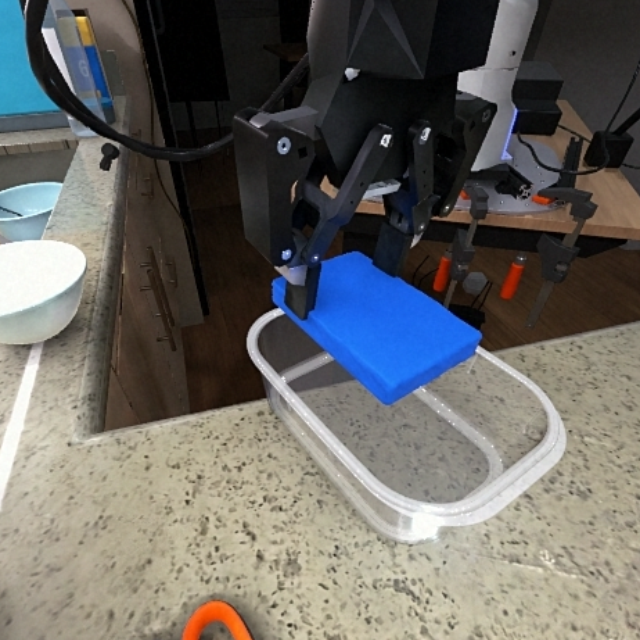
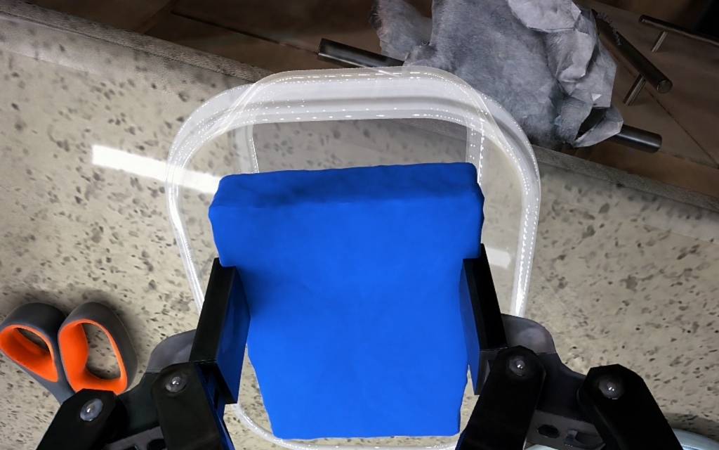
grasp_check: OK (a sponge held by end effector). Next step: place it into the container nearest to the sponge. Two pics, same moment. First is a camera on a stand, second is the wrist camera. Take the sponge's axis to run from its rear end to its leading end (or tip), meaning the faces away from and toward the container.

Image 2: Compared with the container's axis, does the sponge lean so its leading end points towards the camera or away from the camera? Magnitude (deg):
Towards, 2°
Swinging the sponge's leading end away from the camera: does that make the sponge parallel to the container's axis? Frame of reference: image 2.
Yes
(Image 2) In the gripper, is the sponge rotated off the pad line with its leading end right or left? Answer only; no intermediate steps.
Right
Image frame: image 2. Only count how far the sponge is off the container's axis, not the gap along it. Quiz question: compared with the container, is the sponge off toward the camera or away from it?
Toward it
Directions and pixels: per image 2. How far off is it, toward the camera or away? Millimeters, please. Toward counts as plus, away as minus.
+25.0 mm
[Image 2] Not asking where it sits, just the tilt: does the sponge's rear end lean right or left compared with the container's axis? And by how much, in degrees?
Right, 1°
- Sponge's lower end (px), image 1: (366, 326)
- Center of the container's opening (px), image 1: (387, 367)
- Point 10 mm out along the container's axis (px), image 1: (390, 355)
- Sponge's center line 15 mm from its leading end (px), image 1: (370, 306)
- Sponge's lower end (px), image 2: (358, 305)
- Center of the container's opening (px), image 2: (358, 324)
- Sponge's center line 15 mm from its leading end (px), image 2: (357, 338)
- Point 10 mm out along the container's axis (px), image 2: (357, 343)
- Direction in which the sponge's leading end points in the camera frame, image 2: [0.03, -0.61, 0.79]
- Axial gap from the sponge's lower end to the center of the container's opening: 0.0148 m
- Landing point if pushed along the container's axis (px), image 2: (360, 276)
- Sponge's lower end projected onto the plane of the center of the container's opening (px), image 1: (364, 344)
